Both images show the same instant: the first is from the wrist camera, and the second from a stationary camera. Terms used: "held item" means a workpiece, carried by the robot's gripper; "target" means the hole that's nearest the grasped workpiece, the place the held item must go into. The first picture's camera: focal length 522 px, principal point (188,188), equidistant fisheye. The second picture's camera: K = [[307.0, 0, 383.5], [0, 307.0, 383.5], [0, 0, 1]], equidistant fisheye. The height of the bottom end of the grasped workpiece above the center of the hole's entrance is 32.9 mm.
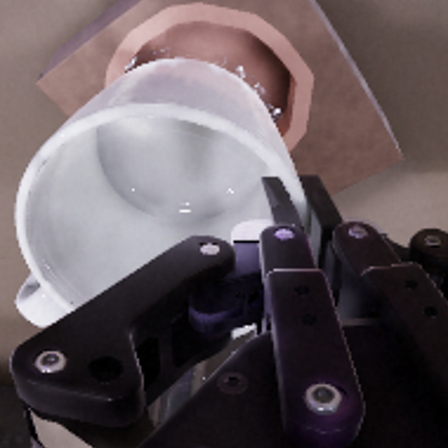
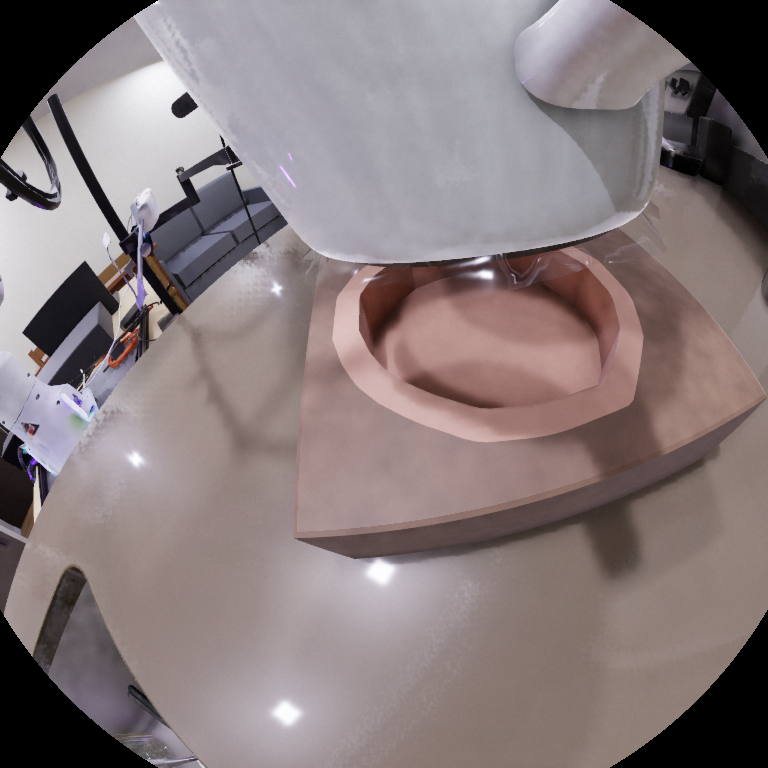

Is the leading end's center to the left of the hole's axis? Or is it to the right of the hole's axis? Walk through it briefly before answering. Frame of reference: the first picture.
Leading end at (183,142), hole at (207,104)
Gap along the axis ≈ 32.9 mm
Pushed straight in, it lands at (189,102)
Its miss has a component of 18.2 px to the left
Scale that way ≈ 2.19 px/mm
Offset = 18.2 / 2.19 = 8.3 mm
So: Left

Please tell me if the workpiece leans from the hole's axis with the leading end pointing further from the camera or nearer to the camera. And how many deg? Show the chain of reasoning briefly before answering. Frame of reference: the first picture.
If it were straight, the workpiece would be seen about 34° from end-on
It's seen about 27° from end-on
Its back end leans 34 - 27 = 7° nearer to the camera, so its leading end points further from the camera
So: 7° further

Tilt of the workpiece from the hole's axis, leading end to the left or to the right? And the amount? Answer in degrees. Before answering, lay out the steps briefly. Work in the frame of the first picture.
Leading end at (183,142)
50 mm back along its center line: (169,210)
If it were straight, that would be at (171,227)
The difference has a component of 3.4 px to the left
At about 3.05 px/mm, that's 3.4 / 3.05 = 1.1 mm
Its back end leans asin(1.1 / 50) = 1° that way, so its leading end points to the right
So: 1° right
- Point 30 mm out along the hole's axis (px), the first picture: (204,141)
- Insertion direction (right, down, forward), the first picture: [0.08, -0.63, 0.77]
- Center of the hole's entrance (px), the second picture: (492,292)
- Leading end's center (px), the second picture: (476,195)
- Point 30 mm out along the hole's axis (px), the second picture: (490,196)
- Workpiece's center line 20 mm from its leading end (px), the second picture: (452,108)
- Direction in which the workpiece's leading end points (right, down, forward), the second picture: [0.33, 0.63, 0.71]
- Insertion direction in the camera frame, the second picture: [0.21, 0.60, 0.77]
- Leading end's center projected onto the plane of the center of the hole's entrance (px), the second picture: (480,308)

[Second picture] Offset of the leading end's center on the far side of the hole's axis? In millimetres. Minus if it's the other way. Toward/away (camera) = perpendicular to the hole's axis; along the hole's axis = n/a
-7.6
